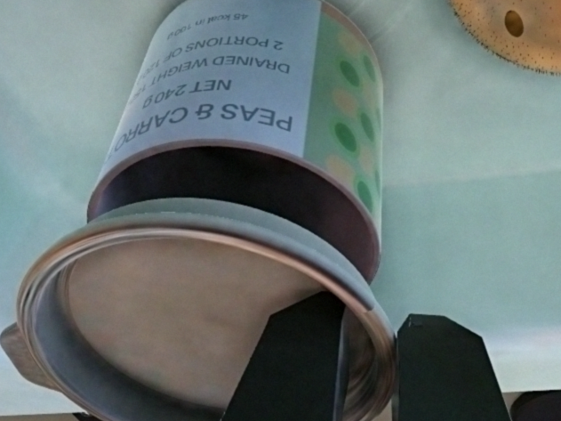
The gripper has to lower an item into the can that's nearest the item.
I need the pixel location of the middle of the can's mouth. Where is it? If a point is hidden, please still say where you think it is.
(234, 249)
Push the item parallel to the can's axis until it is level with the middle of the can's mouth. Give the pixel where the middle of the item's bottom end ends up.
(238, 214)
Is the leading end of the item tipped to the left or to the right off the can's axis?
right
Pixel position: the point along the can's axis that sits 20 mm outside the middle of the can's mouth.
(219, 328)
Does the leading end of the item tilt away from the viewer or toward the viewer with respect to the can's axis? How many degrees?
away, 5°
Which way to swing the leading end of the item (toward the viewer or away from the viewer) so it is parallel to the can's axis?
toward
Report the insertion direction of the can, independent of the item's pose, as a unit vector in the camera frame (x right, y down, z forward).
[0.06, -0.74, 0.67]
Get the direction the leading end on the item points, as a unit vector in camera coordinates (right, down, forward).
[0.09, -0.67, 0.73]
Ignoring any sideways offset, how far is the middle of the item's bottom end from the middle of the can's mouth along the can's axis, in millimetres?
25 mm
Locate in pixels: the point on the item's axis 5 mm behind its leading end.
(212, 341)
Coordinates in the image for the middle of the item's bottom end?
(218, 319)
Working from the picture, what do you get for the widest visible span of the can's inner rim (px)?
280 px
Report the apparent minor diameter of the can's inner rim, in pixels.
174 px
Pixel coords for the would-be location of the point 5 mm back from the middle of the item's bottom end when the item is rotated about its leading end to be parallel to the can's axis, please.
(213, 343)
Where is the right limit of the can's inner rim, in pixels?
(368, 274)
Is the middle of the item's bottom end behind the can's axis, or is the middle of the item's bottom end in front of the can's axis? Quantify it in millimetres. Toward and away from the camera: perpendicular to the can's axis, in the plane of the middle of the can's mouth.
in front, 12 mm
